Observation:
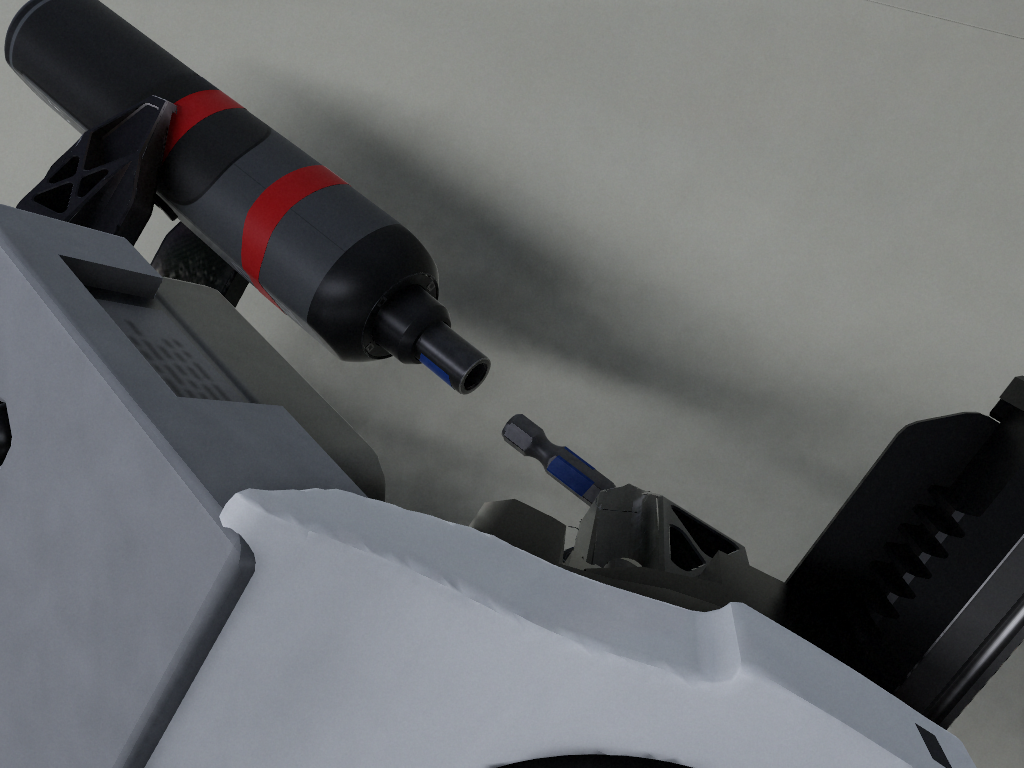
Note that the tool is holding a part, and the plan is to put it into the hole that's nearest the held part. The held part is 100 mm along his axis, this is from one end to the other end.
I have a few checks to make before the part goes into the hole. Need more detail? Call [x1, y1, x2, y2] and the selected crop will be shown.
[390, 290, 640, 540]
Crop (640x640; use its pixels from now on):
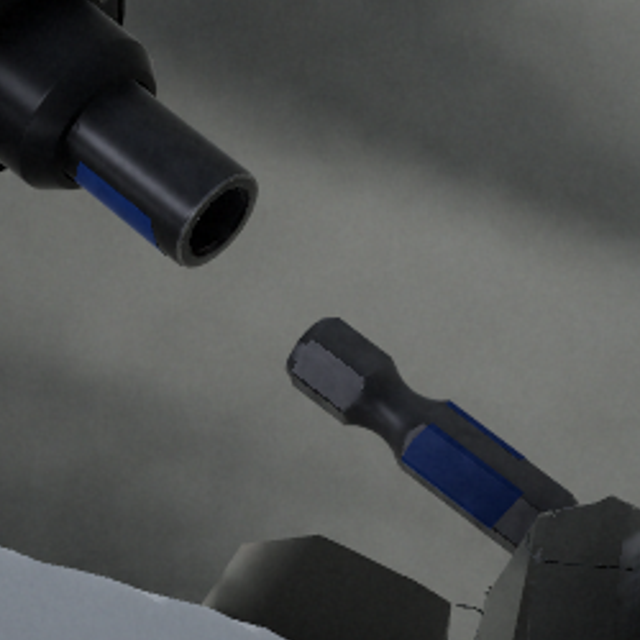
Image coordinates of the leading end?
[305, 343]
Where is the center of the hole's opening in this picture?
[219, 221]
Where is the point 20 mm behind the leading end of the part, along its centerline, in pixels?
[494, 488]
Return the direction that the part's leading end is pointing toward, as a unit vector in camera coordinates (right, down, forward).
[-0.77, -0.57, 0.28]
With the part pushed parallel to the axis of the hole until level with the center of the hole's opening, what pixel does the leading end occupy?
[182, 242]
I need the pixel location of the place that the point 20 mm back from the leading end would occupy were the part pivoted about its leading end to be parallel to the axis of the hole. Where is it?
[485, 490]
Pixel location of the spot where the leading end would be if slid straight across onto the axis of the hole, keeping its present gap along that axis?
[341, 320]
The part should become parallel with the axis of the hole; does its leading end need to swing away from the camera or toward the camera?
away
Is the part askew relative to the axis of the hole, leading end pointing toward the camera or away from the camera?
toward
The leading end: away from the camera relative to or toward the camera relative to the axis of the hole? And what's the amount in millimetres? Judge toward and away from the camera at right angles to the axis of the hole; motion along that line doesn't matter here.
toward, 3.1 mm
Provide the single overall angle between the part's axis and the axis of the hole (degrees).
6.5°
